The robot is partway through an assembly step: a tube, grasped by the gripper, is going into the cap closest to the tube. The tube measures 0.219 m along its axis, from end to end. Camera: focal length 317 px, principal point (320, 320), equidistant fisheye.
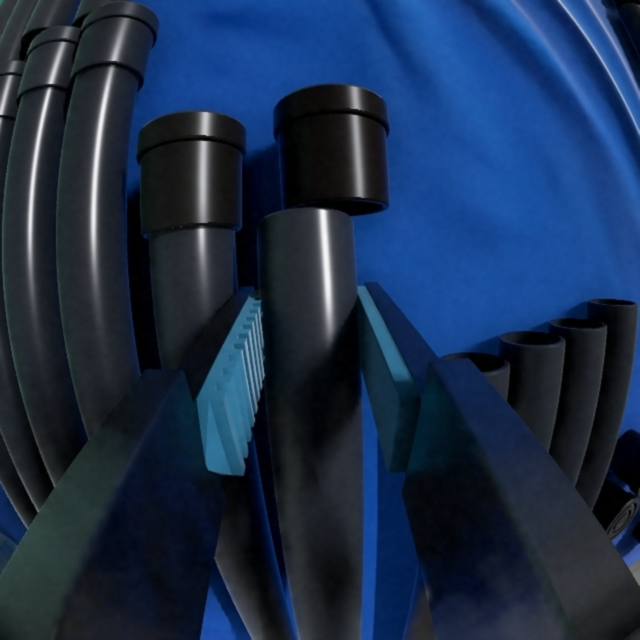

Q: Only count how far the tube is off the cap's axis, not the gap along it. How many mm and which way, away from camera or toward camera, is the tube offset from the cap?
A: 3 mm toward the camera.
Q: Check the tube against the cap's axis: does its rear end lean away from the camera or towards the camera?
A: towards
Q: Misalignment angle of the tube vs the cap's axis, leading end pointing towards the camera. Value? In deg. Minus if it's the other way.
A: -9
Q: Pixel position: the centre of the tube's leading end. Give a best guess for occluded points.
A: (305, 222)
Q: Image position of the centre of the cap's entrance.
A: (336, 209)
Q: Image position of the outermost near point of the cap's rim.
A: (338, 199)
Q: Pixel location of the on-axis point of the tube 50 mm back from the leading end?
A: (314, 414)
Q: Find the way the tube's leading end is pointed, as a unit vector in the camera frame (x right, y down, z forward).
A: [-0.05, -1.00, -0.01]
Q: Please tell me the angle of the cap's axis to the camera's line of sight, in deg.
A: 79 deg
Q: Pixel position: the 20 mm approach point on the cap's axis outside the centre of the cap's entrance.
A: (339, 281)
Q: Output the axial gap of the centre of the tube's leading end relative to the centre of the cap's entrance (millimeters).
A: 4 mm
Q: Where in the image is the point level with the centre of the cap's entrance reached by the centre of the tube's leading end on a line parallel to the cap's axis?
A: (304, 208)
